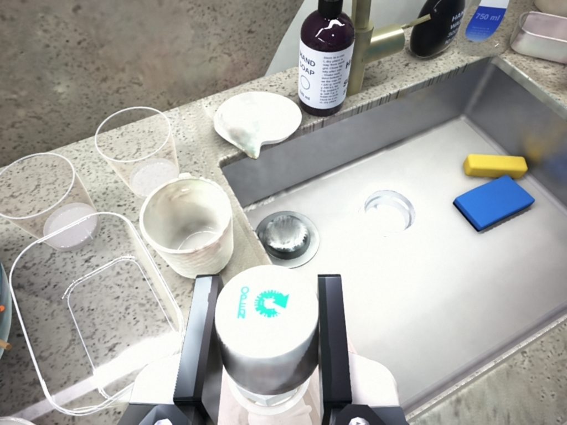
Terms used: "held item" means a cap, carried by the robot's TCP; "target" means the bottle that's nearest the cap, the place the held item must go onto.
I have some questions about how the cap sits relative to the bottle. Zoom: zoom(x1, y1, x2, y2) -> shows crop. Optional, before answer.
zoom(180, 235, 370, 425)
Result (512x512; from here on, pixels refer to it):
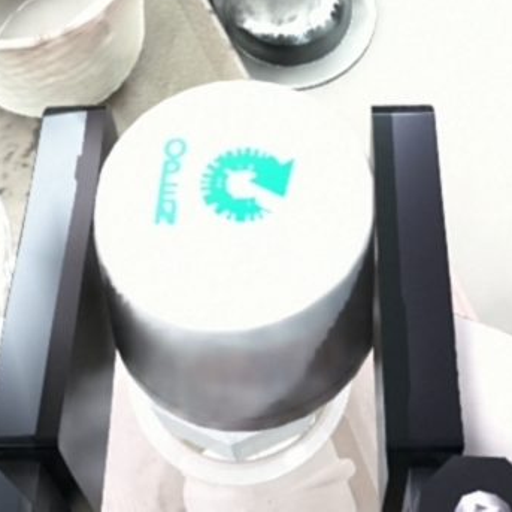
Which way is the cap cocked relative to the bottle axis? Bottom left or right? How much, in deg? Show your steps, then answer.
Bottom at [246, 292]
20 mm back along its center line: [236, 208]
If it were straight, that would be at [240, 246]
The difference has a component of 4.7 px left
At about 9.49 px/mm, that's 4.7 / 9.49 = 0.5 mm
Its back end leans asin(0.5 / 20) = 1° that way, so its bottom points right
So: 1 deg right
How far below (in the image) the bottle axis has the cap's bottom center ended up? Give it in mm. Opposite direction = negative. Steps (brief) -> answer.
Bottom at [246, 292], bottle at [233, 325]
Gap along the axis ≈ 8.3 mm
Pushed straight on, it lands at [248, 308]
Its miss has a component of 17.0 px up in the image
Scale that way ≈ 8.22 px/mm
Offset = 17.0 / 8.22 = 2.1 mm
So: -2.1
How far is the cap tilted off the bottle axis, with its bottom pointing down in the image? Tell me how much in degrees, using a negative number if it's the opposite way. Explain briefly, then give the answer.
Bottom at [246, 292]
20 mm back along its center line: [236, 208]
If it were straight, that would be at [240, 246]
The difference has a component of 38.5 px up in the image
At about 9.44 px/mm, that's 38.5 / 9.44 = 4.1 mm
Its back end leans asin(4.1 / 20) = 12° that way, so its bottom points down in the image
So: 12
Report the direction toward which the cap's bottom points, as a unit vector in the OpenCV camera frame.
[0.03, 0.69, 0.72]
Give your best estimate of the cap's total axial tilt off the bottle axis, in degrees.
12
